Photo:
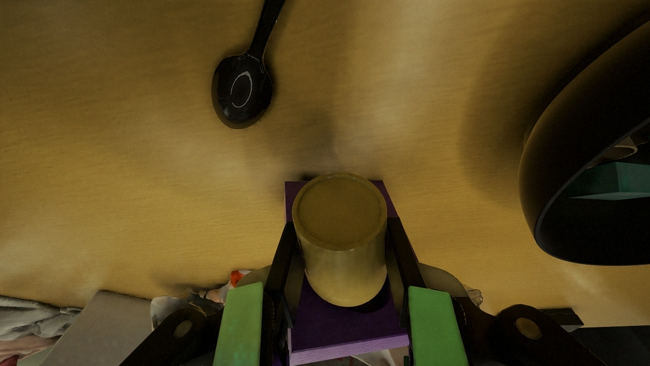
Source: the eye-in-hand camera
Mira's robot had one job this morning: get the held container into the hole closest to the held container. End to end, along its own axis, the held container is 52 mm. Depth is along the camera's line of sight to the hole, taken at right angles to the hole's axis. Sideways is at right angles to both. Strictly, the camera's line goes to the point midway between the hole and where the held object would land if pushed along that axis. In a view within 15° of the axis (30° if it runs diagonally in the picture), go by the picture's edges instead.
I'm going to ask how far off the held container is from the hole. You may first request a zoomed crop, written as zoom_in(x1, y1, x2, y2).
zoom_in(260, 156, 470, 366)
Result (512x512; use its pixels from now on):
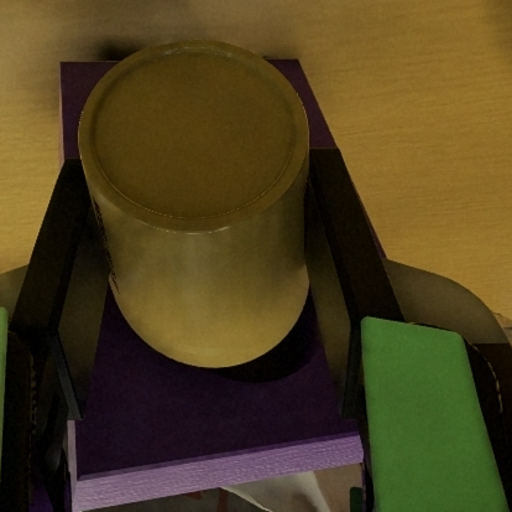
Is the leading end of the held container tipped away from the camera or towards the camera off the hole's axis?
away
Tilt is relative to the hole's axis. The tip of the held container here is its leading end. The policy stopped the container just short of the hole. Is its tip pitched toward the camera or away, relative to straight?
Its tip is pitched away from the camera.
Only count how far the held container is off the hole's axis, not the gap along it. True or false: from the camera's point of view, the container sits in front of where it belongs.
True
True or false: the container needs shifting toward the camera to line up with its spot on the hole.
False
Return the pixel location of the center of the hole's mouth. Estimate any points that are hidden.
[236, 270]
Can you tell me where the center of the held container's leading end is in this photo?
[206, 255]
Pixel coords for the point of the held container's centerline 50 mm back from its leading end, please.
[190, 122]
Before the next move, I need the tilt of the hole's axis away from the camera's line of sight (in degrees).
28 degrees
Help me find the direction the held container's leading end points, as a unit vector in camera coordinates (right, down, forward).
[0.12, 0.68, 0.73]
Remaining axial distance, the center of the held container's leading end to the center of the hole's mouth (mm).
12 mm
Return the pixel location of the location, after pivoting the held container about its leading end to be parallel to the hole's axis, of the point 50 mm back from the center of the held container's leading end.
[267, 117]
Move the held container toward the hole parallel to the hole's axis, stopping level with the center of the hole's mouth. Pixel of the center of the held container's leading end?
[196, 277]
